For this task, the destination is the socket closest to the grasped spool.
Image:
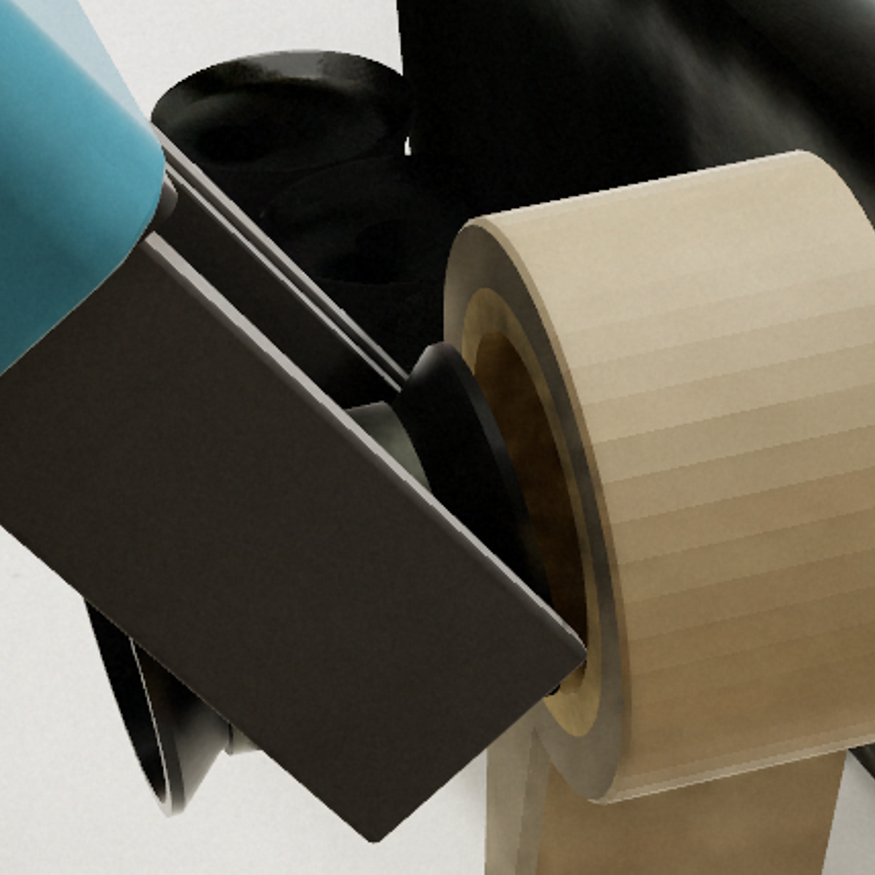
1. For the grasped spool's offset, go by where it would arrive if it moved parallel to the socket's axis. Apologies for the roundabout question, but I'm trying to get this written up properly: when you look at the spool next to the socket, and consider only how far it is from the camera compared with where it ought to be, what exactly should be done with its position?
Move it farther from the camera
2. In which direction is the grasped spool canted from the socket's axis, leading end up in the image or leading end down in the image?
up
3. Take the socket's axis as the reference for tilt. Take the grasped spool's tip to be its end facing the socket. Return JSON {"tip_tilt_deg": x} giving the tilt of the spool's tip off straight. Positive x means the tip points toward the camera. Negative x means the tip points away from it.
{"tip_tilt_deg": 3}
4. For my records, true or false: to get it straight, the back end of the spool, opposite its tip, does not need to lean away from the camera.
True
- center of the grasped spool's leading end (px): (497, 517)
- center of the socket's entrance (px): (529, 512)
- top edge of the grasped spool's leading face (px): (442, 341)
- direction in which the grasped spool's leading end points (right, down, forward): [0.95, -0.29, 0.14]
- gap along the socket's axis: 3.6 mm
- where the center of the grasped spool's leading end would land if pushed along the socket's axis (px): (538, 508)
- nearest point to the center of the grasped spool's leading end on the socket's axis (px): (489, 521)
